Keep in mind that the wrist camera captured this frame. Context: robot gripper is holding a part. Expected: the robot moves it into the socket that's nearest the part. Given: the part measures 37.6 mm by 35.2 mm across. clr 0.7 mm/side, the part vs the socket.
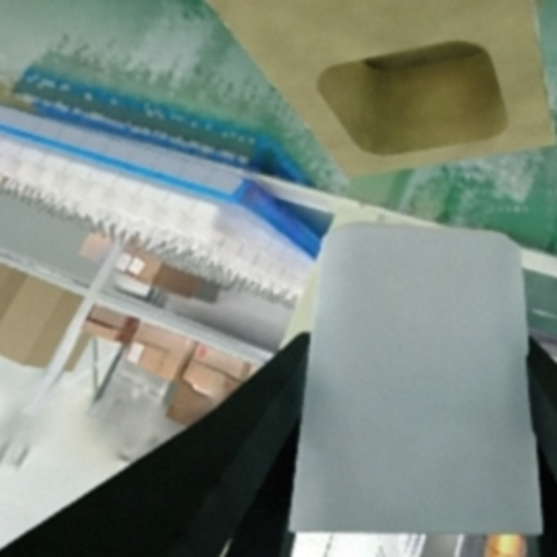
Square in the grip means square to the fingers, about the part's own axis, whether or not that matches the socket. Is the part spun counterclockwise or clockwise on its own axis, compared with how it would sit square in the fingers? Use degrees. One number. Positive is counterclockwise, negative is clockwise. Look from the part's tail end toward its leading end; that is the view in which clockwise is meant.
-8

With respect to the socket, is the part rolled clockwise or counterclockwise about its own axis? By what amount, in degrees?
clockwise, 25 degrees

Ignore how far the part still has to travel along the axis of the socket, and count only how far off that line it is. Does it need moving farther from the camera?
No.

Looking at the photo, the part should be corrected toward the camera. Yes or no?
Yes

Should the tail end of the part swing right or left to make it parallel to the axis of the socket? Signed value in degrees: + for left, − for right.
-1

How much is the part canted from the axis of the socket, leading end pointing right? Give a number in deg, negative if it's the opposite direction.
1
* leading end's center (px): (415, 258)
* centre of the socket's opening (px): (416, 105)
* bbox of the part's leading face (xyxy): [324, 214, 526, 291]
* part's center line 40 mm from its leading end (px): (410, 480)
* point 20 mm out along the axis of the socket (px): (416, 180)
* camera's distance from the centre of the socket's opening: 13.6 cm
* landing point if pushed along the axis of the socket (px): (415, 118)
